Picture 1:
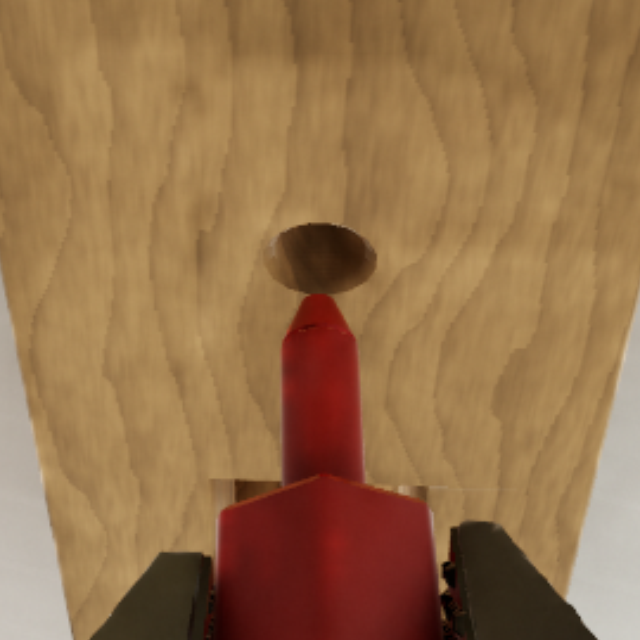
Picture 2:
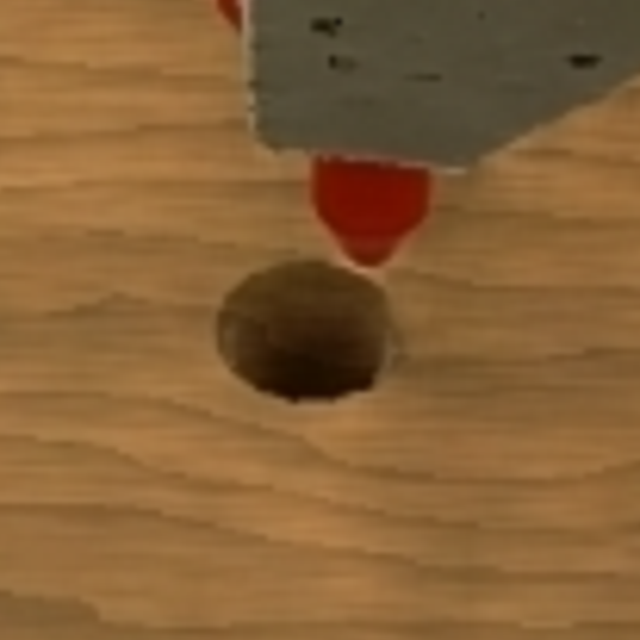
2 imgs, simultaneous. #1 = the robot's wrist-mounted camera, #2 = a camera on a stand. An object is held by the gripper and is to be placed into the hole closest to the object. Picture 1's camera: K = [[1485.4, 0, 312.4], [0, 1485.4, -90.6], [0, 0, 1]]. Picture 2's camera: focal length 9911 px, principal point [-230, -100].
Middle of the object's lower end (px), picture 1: [318, 301]
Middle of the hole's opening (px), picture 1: [319, 259]
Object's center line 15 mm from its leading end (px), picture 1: [322, 450]
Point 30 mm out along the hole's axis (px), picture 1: [309, 558]
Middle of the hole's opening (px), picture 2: [309, 332]
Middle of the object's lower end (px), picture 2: [367, 248]
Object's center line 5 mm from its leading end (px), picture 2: [371, 193]
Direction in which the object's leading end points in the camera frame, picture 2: [0.01, 0.65, 0.76]
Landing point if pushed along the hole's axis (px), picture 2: [362, 330]
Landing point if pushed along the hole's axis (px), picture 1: [320, 239]
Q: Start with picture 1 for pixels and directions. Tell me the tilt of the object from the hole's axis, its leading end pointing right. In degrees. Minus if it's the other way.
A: -3
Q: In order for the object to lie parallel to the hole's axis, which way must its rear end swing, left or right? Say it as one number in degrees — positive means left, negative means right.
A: 3
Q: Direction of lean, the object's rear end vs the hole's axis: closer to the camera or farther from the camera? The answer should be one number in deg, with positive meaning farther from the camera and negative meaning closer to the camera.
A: 0
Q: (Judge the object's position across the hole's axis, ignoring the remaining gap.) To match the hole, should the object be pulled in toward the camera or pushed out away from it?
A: Pushed out
